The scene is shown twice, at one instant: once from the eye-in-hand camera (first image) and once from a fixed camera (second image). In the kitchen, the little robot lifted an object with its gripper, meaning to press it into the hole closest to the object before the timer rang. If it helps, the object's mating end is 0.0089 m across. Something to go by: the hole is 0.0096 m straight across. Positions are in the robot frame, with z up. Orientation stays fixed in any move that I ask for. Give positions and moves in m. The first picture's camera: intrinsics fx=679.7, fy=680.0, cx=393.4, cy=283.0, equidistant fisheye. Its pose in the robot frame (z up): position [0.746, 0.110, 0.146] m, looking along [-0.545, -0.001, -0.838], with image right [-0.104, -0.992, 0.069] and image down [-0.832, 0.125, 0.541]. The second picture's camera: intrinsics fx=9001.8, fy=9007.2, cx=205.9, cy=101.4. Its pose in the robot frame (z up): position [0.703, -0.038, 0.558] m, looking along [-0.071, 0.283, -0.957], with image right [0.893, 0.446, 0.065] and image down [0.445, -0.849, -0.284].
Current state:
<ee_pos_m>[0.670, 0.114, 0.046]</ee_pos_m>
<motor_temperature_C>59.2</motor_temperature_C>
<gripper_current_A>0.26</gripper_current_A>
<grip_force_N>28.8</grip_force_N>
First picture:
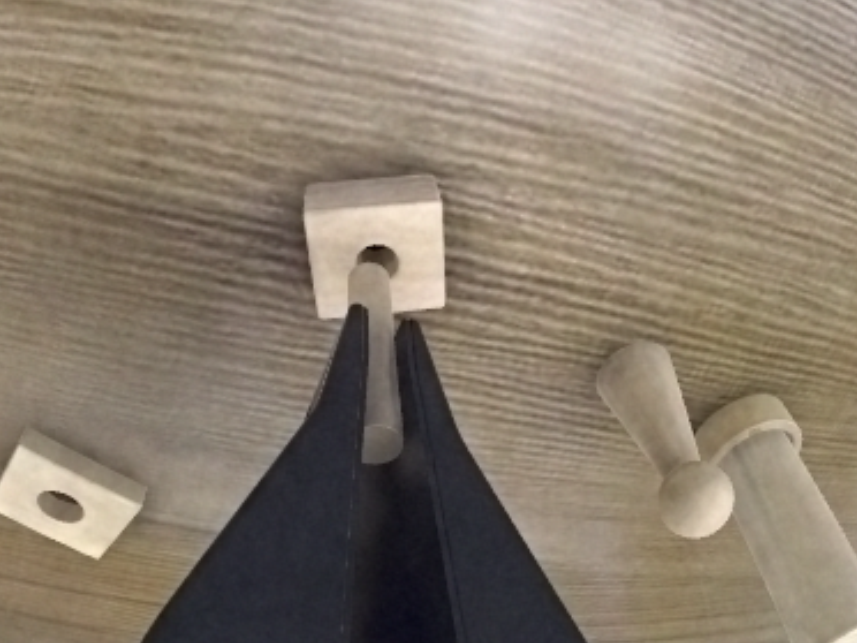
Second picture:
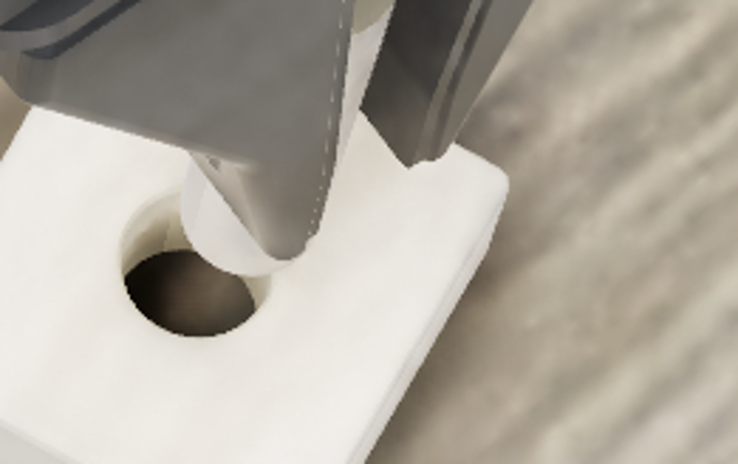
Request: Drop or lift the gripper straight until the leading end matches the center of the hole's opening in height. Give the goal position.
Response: [0.670, 0.114, 0.037]
